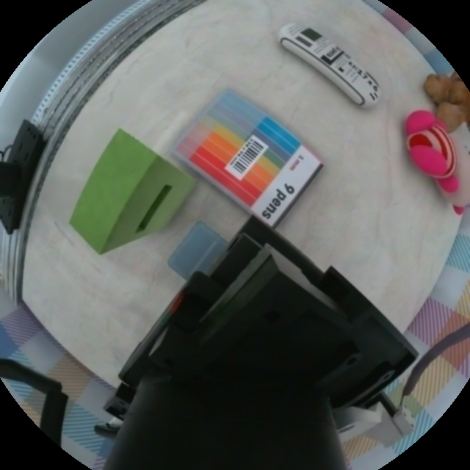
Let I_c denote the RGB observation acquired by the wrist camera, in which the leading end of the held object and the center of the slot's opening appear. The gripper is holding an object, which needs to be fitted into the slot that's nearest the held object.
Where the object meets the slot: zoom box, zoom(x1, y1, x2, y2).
zoom(80, 140, 230, 290)
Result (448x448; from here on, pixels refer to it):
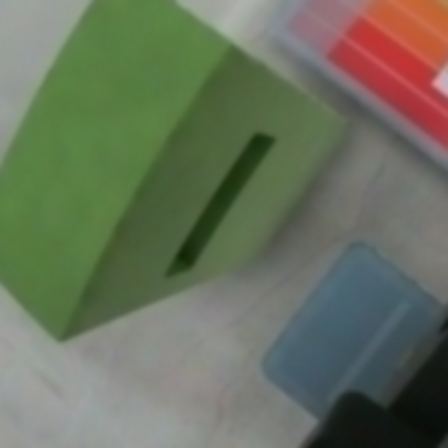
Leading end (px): [309, 302]
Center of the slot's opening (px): [219, 206]
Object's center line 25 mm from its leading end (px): [394, 370]
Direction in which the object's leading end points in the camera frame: [-0.79, -0.62, -0.01]
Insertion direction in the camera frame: [-0.79, -0.60, -0.12]
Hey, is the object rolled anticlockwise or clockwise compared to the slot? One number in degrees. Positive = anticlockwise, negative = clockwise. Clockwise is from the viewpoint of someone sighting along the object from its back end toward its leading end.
-11
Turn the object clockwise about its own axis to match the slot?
No
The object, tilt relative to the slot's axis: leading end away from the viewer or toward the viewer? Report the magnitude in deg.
Away, 6°
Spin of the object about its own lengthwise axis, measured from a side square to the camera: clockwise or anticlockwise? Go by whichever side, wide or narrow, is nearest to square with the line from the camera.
Anticlockwise
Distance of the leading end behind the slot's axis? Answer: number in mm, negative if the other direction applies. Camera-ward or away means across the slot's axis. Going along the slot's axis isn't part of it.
-0.4
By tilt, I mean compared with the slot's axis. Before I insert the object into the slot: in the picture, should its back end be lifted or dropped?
Lifted
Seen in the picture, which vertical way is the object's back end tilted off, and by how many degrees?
Down, 2°
